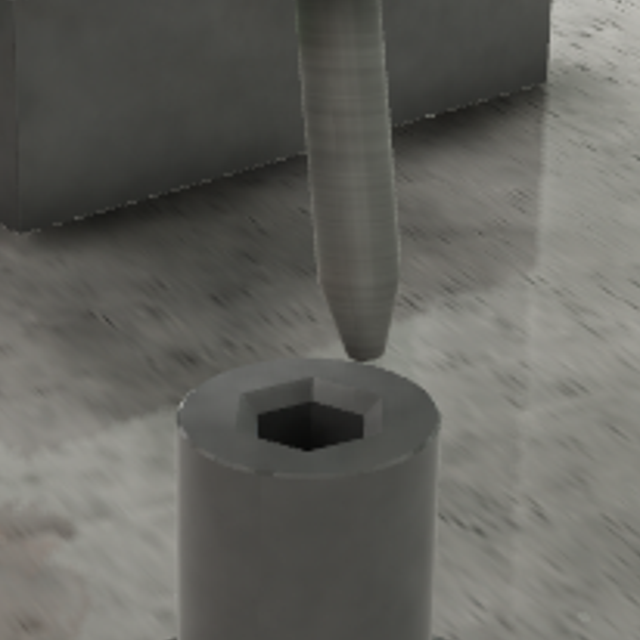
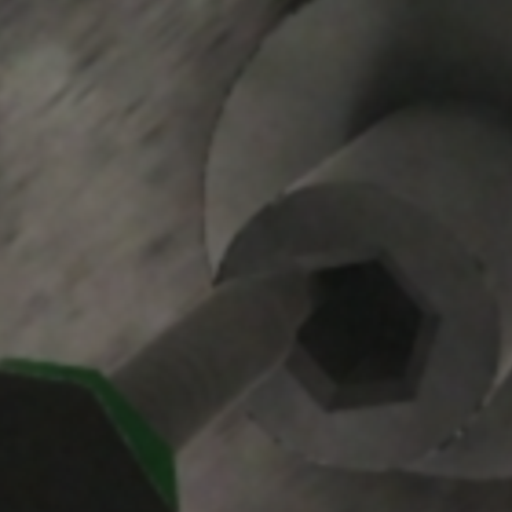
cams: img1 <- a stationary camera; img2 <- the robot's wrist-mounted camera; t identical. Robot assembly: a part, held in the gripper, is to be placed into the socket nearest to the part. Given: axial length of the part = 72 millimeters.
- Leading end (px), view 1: (366, 357)
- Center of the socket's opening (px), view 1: (309, 413)
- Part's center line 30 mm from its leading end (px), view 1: (337, 7)
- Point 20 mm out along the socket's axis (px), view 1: (314, 194)
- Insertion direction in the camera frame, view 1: [-0.08, 0.93, 0.36]
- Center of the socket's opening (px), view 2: (352, 329)
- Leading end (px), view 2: (292, 287)
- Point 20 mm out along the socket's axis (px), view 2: (273, 407)
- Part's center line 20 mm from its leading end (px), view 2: (159, 400)
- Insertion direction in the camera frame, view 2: [0.33, -0.22, 0.92]
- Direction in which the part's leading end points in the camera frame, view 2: [0.48, -0.35, 0.80]
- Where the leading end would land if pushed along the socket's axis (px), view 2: (308, 273)
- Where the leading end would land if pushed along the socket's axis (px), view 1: (365, 401)
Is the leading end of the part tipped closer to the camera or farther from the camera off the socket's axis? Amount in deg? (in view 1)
Closer, 11°
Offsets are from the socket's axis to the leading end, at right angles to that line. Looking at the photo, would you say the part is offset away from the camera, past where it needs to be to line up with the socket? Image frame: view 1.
Yes
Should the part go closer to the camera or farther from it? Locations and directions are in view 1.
Closer
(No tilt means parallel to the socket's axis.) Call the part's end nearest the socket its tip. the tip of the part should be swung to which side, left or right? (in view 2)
left
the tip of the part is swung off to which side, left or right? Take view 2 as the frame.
right
